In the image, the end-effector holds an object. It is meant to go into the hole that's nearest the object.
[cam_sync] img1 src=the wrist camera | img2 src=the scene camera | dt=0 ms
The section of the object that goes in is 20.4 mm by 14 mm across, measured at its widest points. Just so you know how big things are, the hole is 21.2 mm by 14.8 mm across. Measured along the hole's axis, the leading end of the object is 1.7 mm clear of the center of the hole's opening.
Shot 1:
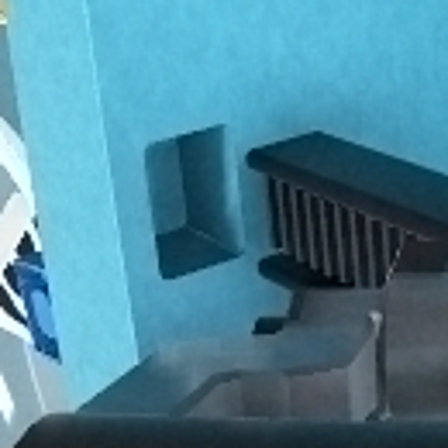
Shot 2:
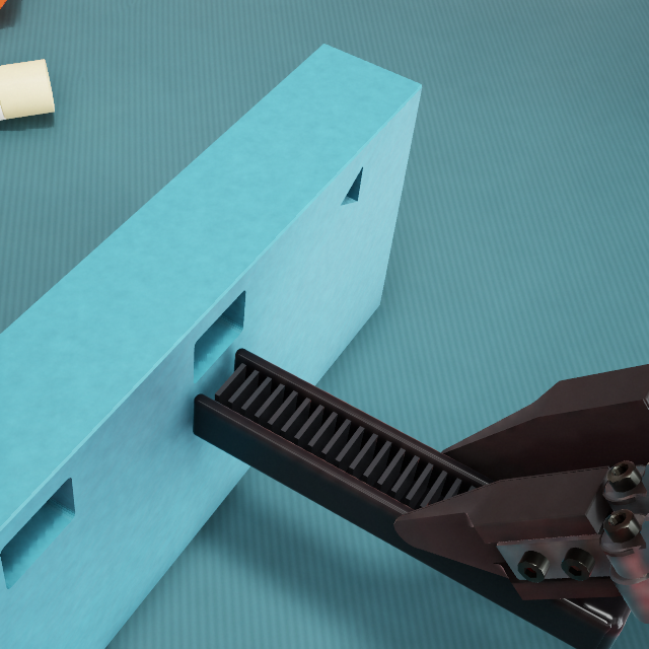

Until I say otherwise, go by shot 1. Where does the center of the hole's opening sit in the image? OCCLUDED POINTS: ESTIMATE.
(196, 202)
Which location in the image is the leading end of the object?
(286, 202)
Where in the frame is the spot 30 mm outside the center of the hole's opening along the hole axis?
(309, 255)
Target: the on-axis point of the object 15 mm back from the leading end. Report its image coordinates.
(344, 226)
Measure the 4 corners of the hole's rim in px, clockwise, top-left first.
(142, 145), (231, 121), (246, 255), (161, 283)
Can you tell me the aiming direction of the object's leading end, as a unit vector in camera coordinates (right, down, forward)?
[-0.57, -0.26, 0.78]
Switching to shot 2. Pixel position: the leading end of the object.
(215, 389)
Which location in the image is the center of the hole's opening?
(219, 336)
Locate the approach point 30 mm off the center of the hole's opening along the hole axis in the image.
(331, 394)
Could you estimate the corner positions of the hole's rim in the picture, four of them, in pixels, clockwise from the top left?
(246, 287), (243, 330), (193, 386), (194, 343)
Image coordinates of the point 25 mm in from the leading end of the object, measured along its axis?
(304, 437)
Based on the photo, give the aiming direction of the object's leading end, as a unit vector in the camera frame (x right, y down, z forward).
[-0.86, -0.44, 0.27]
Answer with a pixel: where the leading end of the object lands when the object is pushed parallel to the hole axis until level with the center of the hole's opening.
(209, 386)
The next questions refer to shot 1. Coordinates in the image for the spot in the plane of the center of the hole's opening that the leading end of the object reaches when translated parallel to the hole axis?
(280, 199)
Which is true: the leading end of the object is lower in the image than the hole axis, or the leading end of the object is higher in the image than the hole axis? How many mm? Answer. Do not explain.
5.5 mm higher
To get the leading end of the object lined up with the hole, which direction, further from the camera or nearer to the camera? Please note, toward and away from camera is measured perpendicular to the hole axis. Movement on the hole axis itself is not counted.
Nearer
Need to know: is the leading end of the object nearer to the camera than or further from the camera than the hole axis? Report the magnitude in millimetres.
13.8 mm further
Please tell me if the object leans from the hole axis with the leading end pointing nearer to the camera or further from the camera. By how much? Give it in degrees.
0.6 deg nearer
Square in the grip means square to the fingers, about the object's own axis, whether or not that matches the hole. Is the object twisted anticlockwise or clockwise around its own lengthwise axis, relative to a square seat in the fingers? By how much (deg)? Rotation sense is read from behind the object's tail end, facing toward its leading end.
0.5 deg anticlockwise
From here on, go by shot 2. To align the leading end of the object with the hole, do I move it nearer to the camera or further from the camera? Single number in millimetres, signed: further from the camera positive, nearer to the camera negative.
-9.5
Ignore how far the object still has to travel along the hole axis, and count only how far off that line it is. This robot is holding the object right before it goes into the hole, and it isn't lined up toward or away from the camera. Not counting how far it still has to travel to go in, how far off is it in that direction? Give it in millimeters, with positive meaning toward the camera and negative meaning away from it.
-9.5 mm
